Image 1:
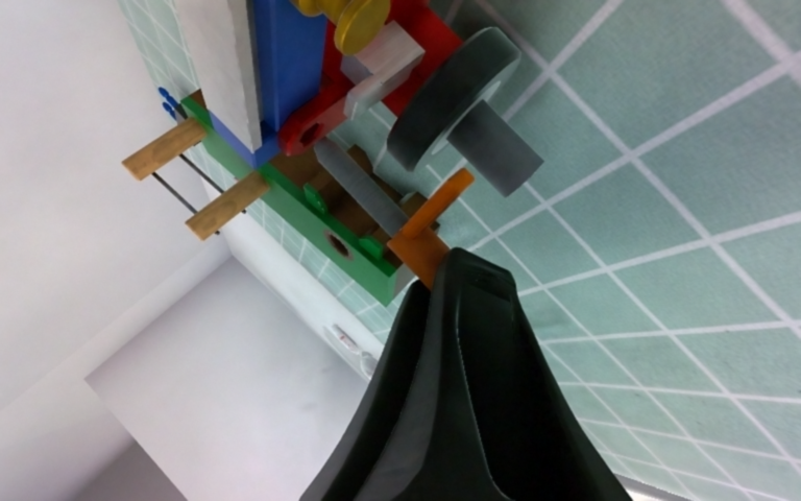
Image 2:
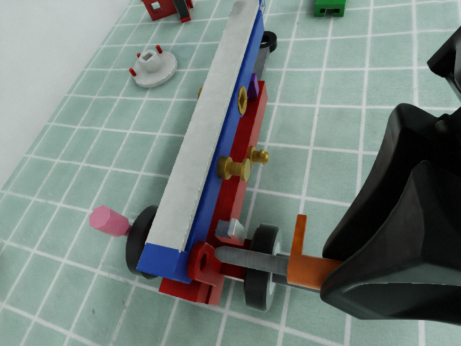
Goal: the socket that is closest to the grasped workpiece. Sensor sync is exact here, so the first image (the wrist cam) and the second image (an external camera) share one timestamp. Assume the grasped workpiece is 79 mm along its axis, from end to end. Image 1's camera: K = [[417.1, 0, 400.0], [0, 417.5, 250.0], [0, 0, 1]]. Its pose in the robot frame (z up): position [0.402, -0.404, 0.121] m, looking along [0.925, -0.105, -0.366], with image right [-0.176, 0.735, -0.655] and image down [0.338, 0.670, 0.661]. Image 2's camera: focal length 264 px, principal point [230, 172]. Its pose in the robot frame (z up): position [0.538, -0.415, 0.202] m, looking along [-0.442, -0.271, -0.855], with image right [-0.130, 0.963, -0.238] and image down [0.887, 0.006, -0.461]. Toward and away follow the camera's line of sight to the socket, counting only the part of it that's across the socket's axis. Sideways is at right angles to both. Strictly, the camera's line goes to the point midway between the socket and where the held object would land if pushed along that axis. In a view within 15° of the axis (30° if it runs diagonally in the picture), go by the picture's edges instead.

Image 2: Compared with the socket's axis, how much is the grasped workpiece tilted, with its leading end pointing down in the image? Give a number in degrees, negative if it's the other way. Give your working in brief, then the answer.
Leading end at [215, 252]
50 mm back along its center line: [317, 272]
If it were straight, that would be at [317, 274]
The difference has a component of 1.8 px up in the image
At about 2.33 px/mm, that's 1.8 / 2.33 = 0.8 mm
Its rear end leans asin(0.8 / 50) = 1° that way, so its leading end points down in the image
Final answer: 1

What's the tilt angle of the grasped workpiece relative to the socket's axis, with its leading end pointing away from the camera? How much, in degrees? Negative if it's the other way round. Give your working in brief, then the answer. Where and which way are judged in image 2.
If it were straight, the grasped workpiece would be seen about 71° from end-on
It's seen about 69° from end-on
Its rear end leans 71 - 69 = 2° closer to the camera, so its leading end points farther from the camera
Final answer: 2

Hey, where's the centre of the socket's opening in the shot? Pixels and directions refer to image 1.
[310, 134]

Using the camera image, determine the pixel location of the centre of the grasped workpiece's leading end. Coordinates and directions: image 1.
[318, 142]

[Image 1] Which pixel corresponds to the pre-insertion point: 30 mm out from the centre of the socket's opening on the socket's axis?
[376, 200]

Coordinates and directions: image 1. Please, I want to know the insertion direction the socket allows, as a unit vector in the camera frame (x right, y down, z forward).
[-0.71, -0.71, 0.00]

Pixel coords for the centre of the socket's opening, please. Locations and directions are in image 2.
[204, 261]

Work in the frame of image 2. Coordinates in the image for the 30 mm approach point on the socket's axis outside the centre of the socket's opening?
[260, 275]

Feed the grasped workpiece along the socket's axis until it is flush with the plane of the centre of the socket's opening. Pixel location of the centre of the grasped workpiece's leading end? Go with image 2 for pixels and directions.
[206, 250]

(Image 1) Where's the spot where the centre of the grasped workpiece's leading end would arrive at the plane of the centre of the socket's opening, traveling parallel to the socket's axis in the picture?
[306, 129]

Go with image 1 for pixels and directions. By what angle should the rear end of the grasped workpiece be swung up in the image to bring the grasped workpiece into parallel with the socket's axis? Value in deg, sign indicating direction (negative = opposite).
1
